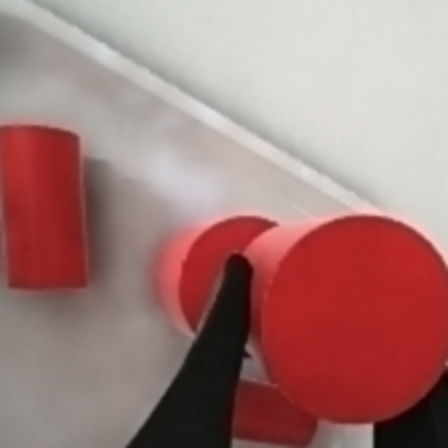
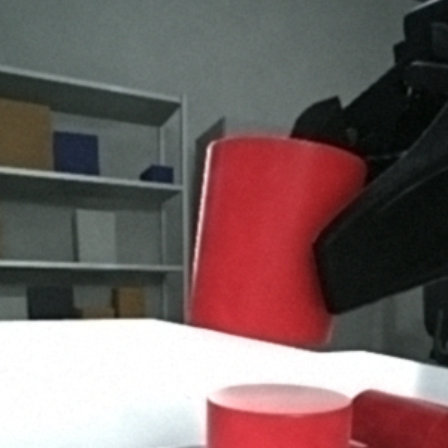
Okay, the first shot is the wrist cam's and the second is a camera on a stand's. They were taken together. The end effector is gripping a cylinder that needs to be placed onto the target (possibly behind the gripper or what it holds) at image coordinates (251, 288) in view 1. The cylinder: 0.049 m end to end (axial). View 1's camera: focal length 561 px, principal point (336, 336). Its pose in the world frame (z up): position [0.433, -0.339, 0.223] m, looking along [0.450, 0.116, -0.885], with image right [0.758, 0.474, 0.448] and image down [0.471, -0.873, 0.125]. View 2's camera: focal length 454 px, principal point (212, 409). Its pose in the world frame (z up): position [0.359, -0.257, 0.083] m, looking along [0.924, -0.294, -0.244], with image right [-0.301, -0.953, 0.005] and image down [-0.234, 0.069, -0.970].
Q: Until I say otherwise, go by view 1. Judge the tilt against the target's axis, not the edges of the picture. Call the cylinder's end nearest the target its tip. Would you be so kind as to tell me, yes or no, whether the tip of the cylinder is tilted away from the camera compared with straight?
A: Yes

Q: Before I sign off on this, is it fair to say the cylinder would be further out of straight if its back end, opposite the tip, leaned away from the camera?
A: No

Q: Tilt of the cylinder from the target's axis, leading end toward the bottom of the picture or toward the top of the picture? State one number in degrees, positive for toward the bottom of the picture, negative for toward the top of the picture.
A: -3.3

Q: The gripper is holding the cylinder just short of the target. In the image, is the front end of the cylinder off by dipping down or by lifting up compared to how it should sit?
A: up

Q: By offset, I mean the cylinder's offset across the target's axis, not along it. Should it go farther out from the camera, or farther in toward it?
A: Farther in toward the camera, 10.3 mm.

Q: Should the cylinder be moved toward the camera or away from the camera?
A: toward the camera

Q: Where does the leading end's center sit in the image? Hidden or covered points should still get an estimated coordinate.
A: (305, 299)

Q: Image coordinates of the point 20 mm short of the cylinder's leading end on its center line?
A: (325, 307)

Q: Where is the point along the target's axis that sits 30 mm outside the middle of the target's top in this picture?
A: (286, 294)

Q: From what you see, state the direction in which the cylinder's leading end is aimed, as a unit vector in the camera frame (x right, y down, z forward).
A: [-0.31, -0.16, 0.94]

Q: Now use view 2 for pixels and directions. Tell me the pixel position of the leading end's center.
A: (257, 330)

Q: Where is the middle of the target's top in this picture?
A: (277, 395)

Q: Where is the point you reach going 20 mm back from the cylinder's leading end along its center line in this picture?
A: (268, 265)

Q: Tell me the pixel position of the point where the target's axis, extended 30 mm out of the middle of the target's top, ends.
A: (281, 296)

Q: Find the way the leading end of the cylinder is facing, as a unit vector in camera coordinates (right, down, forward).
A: [-0.14, 0.94, 0.31]

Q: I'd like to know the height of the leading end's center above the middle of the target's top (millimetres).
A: 19.6

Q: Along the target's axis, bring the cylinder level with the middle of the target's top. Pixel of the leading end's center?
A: (256, 390)

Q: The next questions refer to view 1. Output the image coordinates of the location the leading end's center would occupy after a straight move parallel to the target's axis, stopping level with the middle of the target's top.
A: (281, 295)

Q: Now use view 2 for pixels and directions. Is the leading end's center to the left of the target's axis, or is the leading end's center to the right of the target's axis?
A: left

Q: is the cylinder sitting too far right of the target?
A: no

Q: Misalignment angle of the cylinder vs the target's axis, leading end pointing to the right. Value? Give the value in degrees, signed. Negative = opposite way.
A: -8.0

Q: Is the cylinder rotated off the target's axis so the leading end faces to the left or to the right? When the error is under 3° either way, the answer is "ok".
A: left
